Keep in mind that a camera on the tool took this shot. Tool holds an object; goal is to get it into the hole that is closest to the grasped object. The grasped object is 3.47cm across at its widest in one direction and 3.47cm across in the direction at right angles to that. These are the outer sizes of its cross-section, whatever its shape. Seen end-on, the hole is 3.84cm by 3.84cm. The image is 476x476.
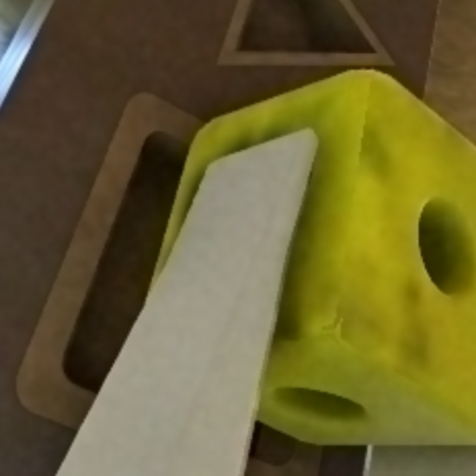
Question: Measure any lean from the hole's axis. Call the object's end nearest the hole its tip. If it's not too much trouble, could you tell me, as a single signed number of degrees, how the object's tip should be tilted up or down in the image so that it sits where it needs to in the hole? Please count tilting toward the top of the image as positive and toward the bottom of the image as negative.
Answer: -5°
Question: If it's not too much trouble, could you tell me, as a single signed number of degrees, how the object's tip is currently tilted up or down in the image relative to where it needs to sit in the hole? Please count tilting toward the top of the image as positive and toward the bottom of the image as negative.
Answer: +5°
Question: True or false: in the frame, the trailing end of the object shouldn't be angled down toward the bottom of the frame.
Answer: True
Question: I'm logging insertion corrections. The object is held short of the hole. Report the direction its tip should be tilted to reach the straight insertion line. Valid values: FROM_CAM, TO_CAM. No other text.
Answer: FROM_CAM
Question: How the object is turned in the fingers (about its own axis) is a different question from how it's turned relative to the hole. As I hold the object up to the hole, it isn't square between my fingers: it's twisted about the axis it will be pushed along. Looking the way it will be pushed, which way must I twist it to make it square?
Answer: Clockwise
